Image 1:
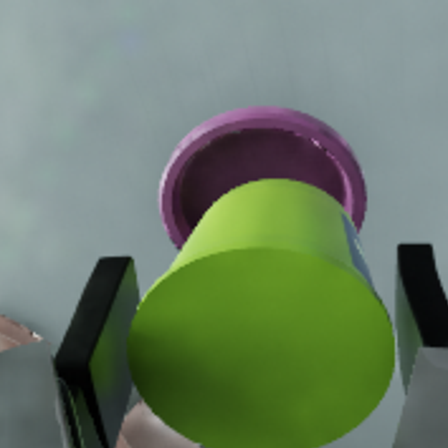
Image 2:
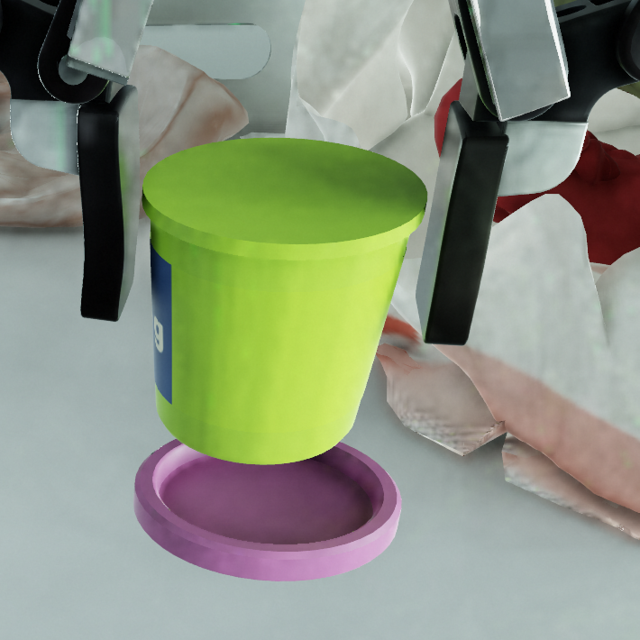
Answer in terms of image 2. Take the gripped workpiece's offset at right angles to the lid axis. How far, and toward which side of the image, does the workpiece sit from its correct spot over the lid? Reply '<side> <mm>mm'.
left 3.4mm
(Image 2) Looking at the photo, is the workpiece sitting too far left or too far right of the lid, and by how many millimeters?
Too far left, 3.4 mm
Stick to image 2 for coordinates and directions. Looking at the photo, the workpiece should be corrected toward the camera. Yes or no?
Yes
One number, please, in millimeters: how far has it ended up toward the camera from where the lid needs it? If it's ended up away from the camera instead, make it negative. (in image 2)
-4.6 mm
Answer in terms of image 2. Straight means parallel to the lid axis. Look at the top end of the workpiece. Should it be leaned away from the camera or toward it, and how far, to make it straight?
Away from the camera, 6 degrees
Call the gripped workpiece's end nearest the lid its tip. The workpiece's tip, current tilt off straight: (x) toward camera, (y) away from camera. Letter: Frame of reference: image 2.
y
